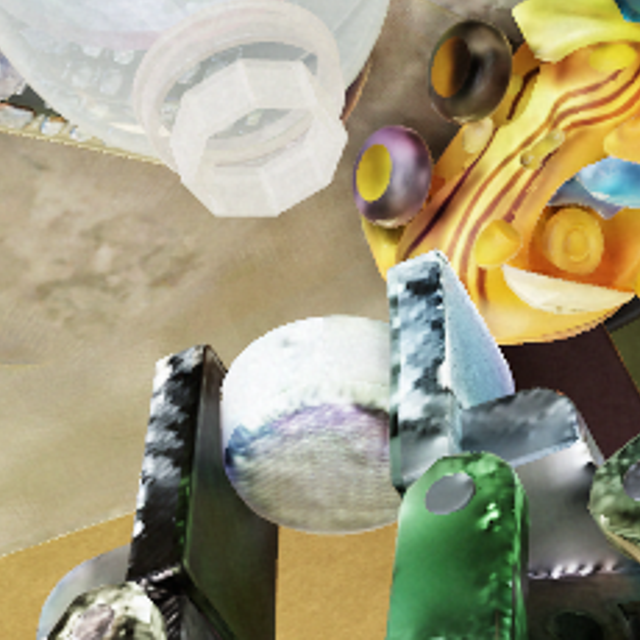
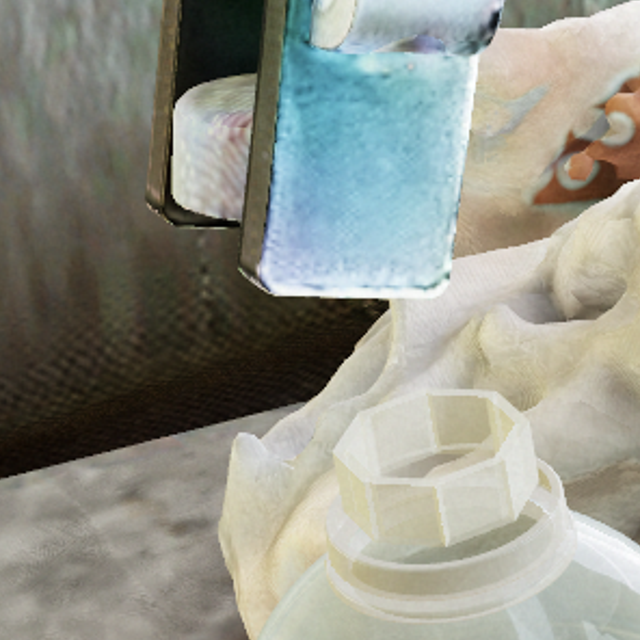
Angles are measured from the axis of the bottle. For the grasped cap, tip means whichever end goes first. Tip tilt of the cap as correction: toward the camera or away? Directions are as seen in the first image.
As correction, the tip should be tilted 10° toward the camera.

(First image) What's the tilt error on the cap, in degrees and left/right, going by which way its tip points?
12° right

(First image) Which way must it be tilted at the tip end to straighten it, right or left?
left

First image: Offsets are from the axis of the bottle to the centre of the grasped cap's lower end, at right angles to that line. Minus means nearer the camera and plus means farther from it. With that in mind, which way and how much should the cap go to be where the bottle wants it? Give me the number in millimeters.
-9 mm
